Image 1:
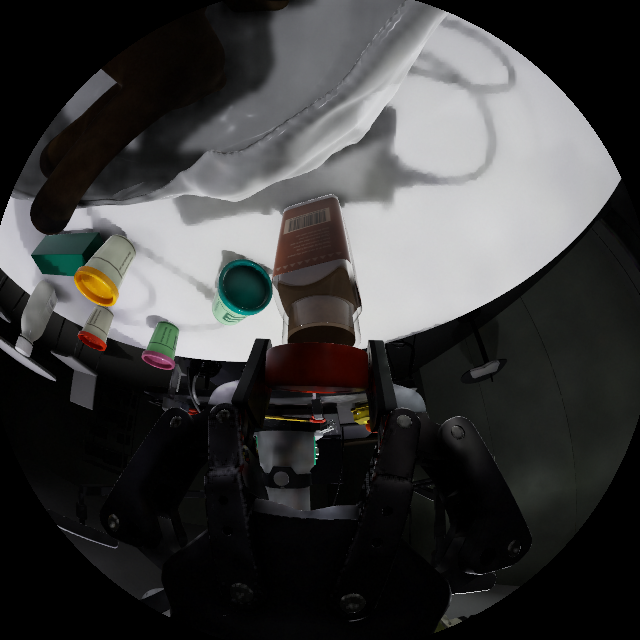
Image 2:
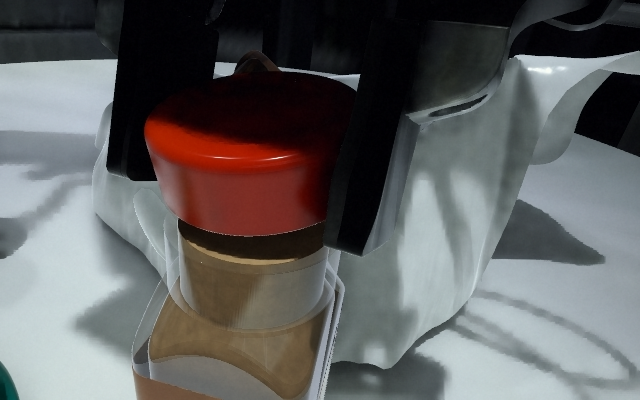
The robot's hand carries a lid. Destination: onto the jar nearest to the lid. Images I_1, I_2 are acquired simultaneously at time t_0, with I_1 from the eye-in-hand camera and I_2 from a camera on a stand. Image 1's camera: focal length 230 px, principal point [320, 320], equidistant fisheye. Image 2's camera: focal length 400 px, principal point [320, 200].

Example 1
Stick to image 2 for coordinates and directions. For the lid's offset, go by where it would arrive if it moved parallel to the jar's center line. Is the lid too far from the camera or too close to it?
Too far from the camera, by 6 mm.

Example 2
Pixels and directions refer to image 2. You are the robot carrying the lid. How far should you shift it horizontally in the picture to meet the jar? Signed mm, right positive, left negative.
-1 mm

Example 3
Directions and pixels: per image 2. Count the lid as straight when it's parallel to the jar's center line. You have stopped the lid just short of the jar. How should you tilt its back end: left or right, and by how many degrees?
Right, 10°

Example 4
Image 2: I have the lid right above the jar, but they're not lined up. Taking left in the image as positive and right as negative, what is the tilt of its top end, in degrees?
10°

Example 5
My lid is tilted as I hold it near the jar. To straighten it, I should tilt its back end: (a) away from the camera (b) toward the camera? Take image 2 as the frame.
a

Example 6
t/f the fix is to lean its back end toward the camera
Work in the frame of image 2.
false
